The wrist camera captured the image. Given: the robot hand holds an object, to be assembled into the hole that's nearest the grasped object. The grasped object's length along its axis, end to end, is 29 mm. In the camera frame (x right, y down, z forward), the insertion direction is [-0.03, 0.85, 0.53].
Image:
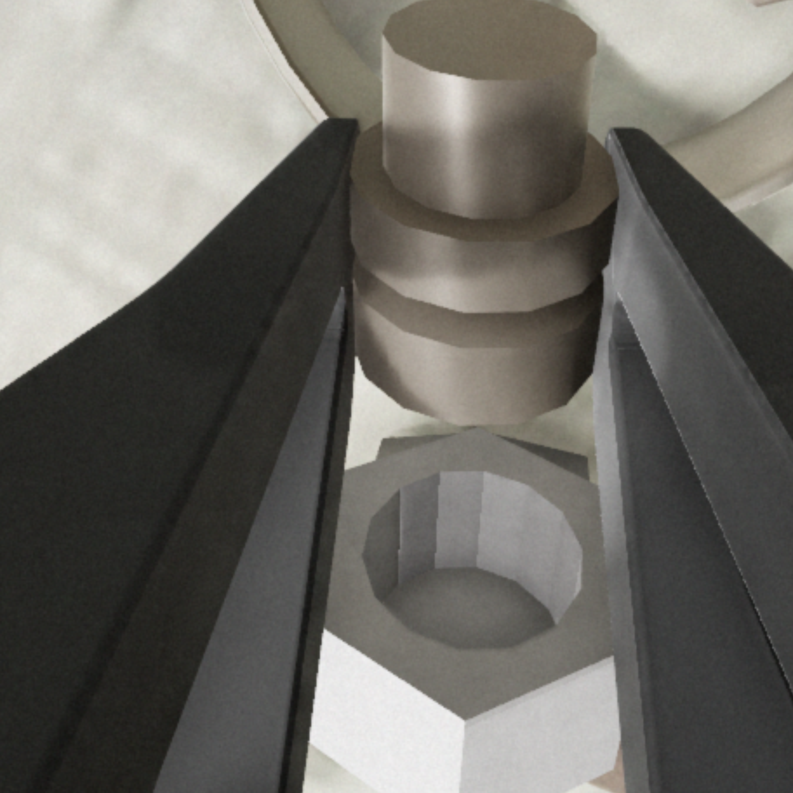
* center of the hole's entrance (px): [472, 552]
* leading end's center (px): [473, 338]
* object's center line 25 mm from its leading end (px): [490, 86]
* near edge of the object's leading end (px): [465, 426]
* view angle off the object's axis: 50 degrees
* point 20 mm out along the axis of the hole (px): [483, 419]
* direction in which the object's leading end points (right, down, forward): [-0.03, 0.83, 0.55]
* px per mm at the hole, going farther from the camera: 7.2
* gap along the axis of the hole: 34.4 mm
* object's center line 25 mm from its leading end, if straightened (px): [490, 82]
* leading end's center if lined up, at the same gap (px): [492, 304]
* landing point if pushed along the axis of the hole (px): [455, 590]
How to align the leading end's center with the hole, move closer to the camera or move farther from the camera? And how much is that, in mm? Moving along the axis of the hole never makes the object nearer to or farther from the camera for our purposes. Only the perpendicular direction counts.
farther, 5.3 mm
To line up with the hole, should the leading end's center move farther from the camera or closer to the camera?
farther
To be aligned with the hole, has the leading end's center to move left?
no
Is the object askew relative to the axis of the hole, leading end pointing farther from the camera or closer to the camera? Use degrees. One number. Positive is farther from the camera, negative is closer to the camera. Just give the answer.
+2
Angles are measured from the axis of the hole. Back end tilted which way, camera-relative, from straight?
Toward the camera.
